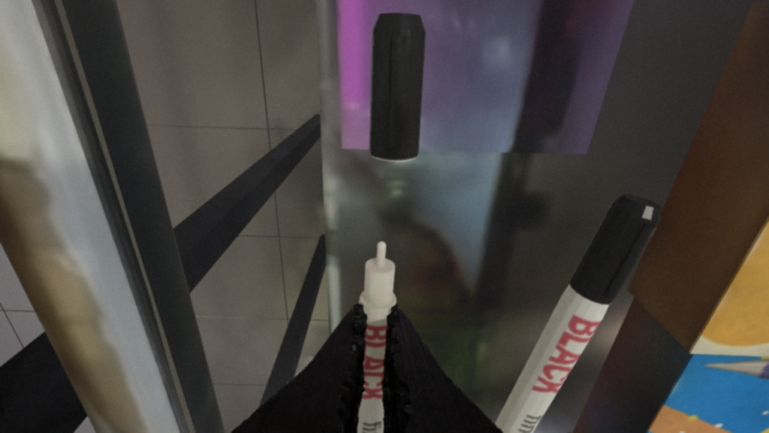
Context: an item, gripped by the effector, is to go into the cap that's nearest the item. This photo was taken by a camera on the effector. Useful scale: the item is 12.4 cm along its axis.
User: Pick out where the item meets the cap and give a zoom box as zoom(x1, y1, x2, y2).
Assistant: zoom(250, 80, 530, 360)
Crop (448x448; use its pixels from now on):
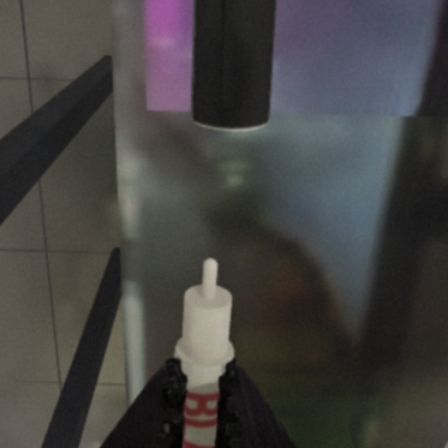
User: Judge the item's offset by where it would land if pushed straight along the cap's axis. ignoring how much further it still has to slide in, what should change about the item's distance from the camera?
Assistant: make it closer
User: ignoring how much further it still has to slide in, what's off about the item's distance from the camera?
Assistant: it's too far
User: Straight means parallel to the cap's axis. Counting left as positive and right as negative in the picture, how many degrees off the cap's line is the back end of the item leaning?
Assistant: 2°
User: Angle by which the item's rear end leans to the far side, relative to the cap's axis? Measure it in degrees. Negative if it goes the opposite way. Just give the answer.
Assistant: -2
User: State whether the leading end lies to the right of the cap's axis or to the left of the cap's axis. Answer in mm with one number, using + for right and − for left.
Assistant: -2
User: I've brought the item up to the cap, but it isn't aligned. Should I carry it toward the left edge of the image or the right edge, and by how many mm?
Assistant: The right edge, 2 mm
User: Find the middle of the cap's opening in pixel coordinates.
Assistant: [229, 120]
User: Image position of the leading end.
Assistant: [210, 259]
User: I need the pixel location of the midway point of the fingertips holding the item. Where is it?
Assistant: [201, 389]
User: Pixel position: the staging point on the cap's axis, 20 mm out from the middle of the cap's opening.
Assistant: [224, 253]
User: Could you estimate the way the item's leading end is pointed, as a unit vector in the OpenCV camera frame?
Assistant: [0.06, -0.92, -0.39]
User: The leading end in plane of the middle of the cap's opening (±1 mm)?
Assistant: No
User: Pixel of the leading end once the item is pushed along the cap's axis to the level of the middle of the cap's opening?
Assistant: [215, 116]
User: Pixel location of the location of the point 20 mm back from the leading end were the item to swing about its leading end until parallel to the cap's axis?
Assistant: [207, 363]
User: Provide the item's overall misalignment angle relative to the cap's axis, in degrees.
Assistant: 3
